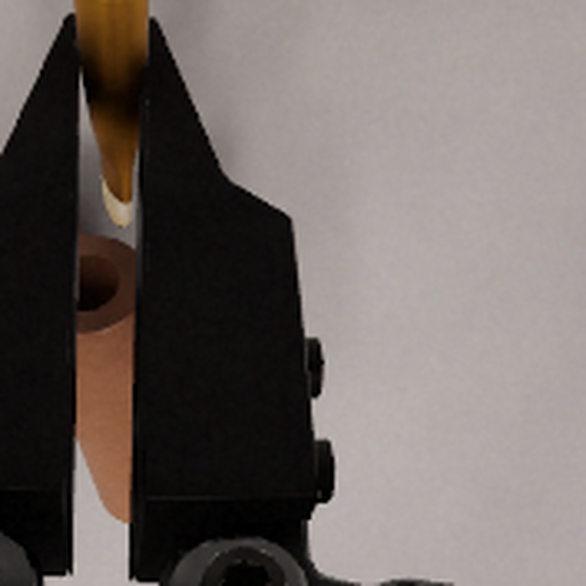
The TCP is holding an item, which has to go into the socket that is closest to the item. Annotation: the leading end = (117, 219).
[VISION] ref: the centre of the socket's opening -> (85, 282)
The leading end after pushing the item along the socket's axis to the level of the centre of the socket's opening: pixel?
(120, 232)
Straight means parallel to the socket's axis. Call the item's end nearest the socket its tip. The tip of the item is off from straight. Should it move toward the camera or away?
toward
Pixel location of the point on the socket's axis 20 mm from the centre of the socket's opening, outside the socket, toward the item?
(55, 176)
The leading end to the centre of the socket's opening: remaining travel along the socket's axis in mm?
2.5 mm
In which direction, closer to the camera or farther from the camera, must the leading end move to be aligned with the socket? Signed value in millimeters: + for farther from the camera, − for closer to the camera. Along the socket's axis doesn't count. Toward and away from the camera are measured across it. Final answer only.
-6.7
